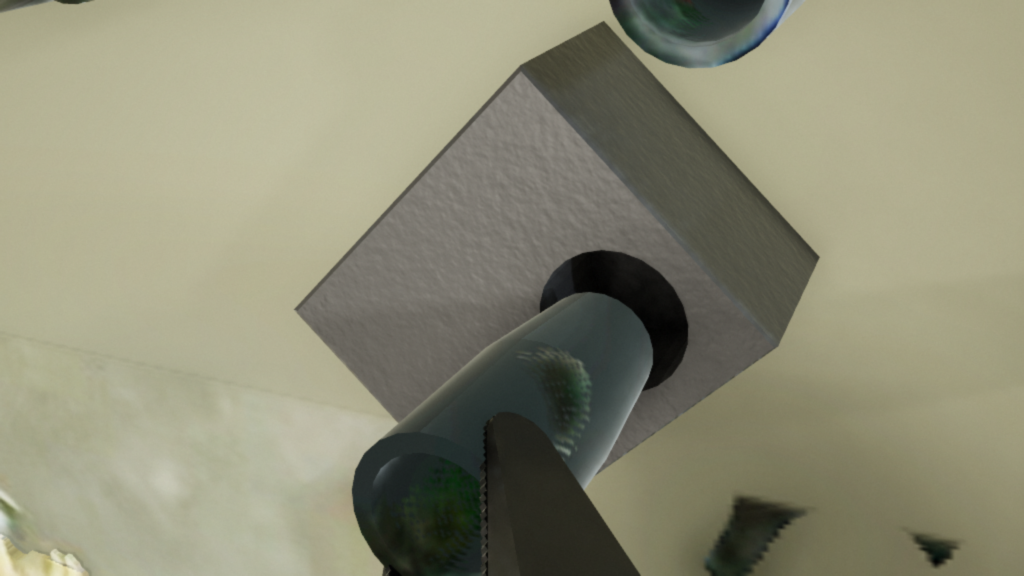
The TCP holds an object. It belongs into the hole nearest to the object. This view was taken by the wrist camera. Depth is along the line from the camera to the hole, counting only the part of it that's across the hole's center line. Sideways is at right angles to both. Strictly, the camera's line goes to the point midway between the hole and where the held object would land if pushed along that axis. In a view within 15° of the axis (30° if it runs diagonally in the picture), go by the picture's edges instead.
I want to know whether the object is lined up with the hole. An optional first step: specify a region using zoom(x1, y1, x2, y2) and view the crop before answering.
zoom(300, 66, 810, 576)
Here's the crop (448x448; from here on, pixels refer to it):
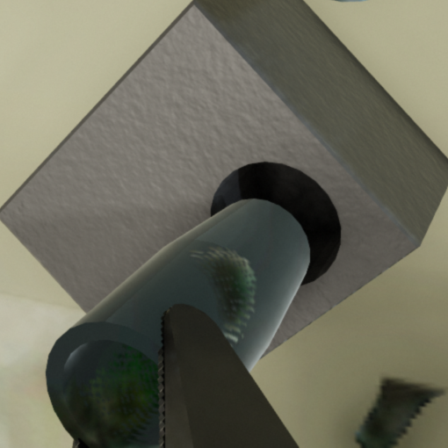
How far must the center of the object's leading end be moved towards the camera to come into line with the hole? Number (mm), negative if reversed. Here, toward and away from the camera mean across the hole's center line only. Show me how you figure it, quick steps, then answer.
Leading end at [260, 247], hole at [274, 226]
Gap along the axis ≈ 3.2 mm
Pushed straight in, it lands at [266, 240]
Its miss has a component of 15.7 px farther from the camera
Scale that way ≈ 4.69 px/mm
Offset = 15.7 / 4.69 = 3.3 mm
Answer: 3.3
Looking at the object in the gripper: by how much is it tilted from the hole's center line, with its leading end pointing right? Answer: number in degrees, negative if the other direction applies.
2
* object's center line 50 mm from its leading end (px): [127, 392]
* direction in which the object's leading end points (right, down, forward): [0.43, -0.35, 0.83]
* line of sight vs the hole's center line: 31°
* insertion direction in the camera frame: [0.40, -0.38, 0.84]
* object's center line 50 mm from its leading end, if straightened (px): [137, 402]
